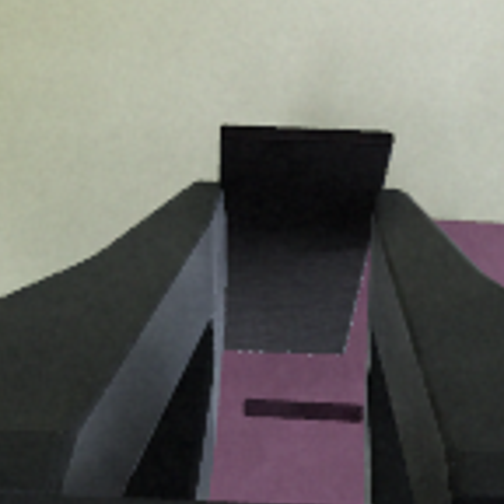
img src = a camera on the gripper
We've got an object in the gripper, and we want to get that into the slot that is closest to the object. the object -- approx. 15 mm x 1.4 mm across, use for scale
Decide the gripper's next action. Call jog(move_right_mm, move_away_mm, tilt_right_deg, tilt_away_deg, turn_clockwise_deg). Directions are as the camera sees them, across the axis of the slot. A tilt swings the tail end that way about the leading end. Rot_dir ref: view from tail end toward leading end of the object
jog(3.6, 1.8, -1, 0, 1)
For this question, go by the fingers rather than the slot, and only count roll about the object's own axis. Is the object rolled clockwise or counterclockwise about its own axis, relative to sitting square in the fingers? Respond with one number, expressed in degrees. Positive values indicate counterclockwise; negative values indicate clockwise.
1
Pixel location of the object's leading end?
[280, 348]
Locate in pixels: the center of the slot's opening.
[303, 410]
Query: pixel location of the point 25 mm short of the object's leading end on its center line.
[290, 271]
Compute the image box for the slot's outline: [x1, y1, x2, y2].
[242, 398, 364, 422]
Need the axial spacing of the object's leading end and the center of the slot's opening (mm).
30.2
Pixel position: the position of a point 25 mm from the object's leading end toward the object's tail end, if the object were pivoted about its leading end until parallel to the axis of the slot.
[286, 271]
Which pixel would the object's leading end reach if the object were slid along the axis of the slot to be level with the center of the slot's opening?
[275, 420]
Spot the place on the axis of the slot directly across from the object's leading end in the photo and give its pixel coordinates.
[312, 336]
